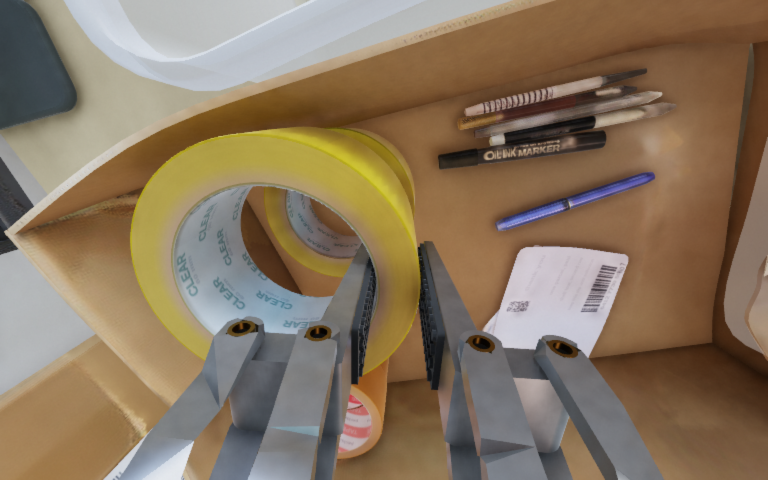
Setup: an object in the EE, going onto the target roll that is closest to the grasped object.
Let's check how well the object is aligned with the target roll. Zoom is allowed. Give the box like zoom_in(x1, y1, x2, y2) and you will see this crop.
zoom_in(180, 110, 510, 440)
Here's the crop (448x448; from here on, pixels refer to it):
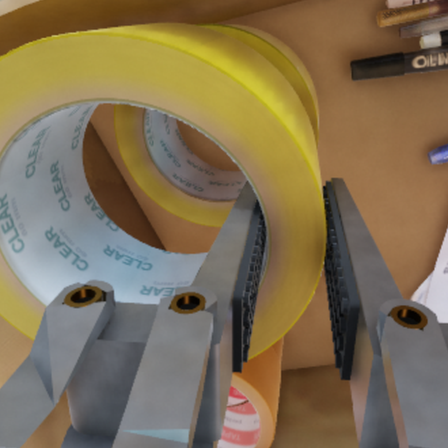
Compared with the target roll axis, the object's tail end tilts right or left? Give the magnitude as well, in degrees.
right, 3 degrees
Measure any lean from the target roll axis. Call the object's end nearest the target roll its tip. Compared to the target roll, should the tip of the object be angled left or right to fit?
Right.
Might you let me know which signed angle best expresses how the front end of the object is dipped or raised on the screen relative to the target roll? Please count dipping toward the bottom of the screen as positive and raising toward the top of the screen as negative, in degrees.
-3°
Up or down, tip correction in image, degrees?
Down 3°
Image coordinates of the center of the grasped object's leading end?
(182, 166)
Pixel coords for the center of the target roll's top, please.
(214, 134)
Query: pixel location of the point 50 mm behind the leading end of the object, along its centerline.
(142, 222)
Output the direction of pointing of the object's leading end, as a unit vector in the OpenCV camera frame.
[0.05, -0.39, 0.92]
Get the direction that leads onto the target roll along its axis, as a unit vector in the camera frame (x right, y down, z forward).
[0.09, -0.35, 0.93]
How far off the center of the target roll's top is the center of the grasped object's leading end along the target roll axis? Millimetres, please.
60.1 mm
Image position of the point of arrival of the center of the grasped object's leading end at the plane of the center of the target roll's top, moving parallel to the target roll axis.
(215, 133)
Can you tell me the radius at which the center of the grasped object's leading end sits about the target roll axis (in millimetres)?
1.3 mm
